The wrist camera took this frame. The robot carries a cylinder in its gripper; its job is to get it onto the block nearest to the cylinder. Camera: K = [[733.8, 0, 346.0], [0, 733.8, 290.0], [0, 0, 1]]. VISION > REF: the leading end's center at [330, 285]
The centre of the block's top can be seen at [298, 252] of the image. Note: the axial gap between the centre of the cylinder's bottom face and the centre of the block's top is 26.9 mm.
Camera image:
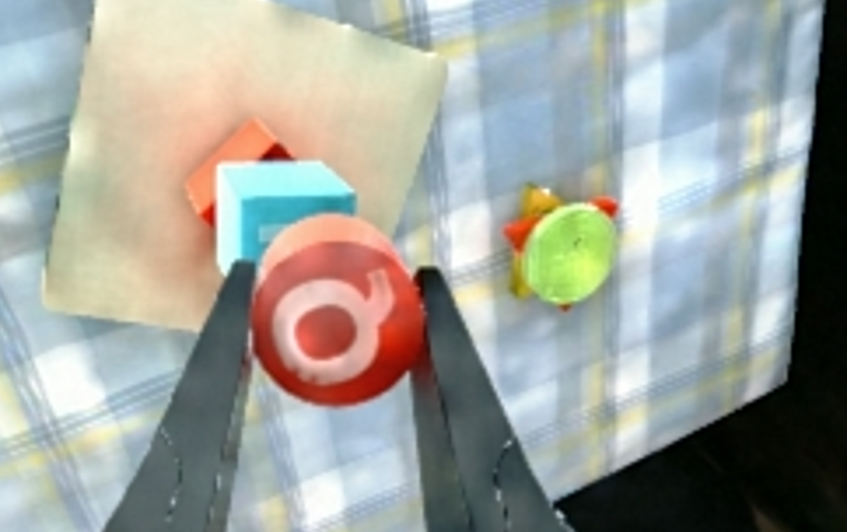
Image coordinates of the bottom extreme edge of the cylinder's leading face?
[331, 354]
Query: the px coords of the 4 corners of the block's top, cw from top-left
[239, 196], [359, 192], [350, 303], [238, 312]
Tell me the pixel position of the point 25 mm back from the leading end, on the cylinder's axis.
[337, 322]
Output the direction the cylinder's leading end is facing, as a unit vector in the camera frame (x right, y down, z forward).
[-0.07, -0.26, 0.96]
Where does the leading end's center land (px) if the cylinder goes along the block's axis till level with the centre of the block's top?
[297, 241]
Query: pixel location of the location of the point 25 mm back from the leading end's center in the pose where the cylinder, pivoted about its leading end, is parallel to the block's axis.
[372, 341]
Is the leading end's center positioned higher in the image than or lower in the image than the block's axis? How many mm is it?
higher, 3.1 mm
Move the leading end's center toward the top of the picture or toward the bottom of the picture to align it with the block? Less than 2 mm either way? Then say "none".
down
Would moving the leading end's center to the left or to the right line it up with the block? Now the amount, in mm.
right, 0.2 mm
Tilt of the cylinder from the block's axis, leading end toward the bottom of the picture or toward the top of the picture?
down
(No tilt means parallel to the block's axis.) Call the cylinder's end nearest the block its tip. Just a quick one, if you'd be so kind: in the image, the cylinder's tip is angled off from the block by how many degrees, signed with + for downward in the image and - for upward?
+10°
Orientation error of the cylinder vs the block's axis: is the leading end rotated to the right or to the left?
right
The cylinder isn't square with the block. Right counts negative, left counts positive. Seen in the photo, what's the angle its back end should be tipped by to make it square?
-14°
